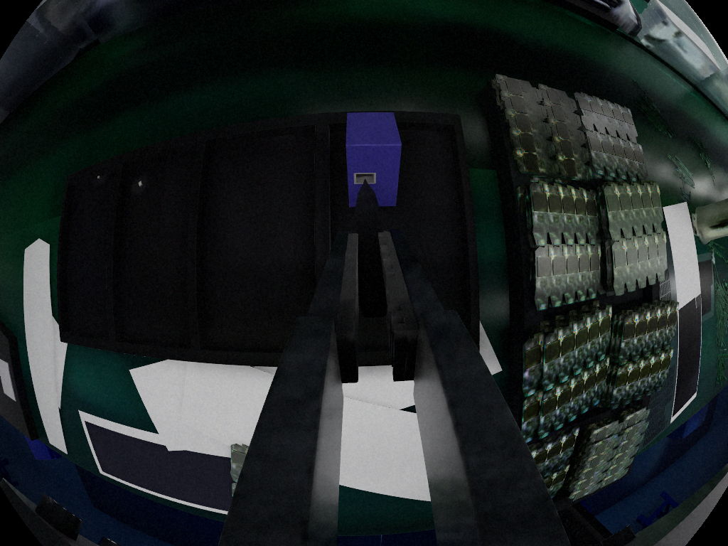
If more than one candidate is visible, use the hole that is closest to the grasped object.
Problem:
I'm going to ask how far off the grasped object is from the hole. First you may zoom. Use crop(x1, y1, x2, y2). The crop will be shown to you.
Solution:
crop(310, 140, 410, 240)
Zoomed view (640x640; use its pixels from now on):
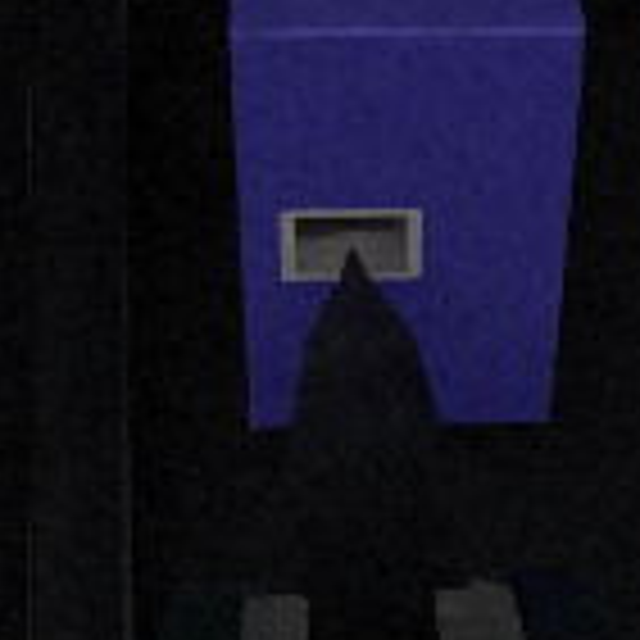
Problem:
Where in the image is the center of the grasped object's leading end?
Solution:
(352, 258)
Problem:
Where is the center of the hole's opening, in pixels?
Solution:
(350, 245)
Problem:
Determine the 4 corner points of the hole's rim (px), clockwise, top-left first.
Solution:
(293, 217), (408, 215), (406, 271), (295, 274)
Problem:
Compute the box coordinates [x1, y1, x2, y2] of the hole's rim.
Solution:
[293, 215, 408, 274]
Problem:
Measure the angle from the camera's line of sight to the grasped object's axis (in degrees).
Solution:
14
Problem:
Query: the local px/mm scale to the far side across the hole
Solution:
8.2
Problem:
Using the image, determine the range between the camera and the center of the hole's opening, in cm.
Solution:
17.9 cm
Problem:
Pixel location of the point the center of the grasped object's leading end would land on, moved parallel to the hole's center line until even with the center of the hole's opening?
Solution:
(351, 222)
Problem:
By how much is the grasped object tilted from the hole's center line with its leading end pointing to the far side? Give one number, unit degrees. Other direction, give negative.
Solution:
24
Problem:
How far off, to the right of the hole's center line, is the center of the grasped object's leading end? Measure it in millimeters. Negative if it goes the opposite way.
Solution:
0.1
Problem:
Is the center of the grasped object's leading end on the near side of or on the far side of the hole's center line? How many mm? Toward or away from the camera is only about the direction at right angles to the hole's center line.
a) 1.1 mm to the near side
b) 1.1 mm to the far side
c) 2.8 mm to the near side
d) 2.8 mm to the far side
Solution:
c
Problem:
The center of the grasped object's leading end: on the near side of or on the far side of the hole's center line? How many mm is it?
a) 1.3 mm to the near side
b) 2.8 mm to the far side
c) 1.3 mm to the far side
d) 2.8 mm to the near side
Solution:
d
